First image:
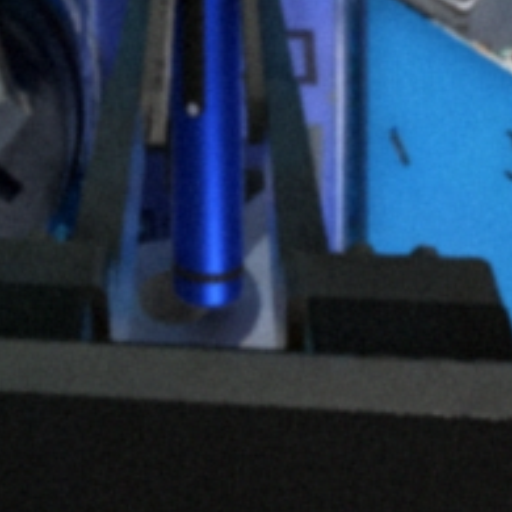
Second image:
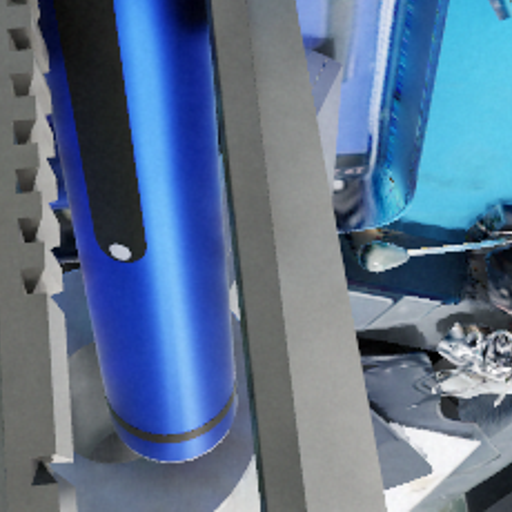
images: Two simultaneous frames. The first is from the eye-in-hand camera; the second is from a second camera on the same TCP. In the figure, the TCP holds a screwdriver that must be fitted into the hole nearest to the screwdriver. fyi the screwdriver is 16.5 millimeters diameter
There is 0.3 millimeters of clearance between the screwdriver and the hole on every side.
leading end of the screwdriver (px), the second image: (173, 411)
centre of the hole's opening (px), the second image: (114, 398)
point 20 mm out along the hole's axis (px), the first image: (173, 215)
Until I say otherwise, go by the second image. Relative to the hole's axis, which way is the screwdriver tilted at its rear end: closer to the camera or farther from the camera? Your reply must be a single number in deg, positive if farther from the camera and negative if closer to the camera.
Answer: +13
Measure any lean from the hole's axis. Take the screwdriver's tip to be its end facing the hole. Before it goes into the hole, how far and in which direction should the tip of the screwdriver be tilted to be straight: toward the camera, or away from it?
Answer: 13° away from the camera
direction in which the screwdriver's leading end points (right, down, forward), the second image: [0.08, 0.75, 0.66]
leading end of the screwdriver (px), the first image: (208, 293)
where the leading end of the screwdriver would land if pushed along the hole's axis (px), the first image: (208, 310)
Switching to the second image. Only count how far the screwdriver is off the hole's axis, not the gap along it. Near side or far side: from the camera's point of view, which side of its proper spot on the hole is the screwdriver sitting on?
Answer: Near side
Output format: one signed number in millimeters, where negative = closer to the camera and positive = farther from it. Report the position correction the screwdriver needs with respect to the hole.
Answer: 5
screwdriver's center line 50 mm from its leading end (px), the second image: (138, 140)
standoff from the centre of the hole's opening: 0.004 m
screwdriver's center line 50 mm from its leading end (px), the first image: (206, 63)
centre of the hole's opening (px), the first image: (174, 296)
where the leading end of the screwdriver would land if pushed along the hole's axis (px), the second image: (175, 422)
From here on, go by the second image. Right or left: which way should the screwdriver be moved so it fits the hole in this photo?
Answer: left
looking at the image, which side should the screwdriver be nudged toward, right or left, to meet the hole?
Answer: left
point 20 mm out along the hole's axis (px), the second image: (98, 339)
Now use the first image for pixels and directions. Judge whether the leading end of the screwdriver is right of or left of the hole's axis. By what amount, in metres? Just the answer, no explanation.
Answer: right, 0.008 m
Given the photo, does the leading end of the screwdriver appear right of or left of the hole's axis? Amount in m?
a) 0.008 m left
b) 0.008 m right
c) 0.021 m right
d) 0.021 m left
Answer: b
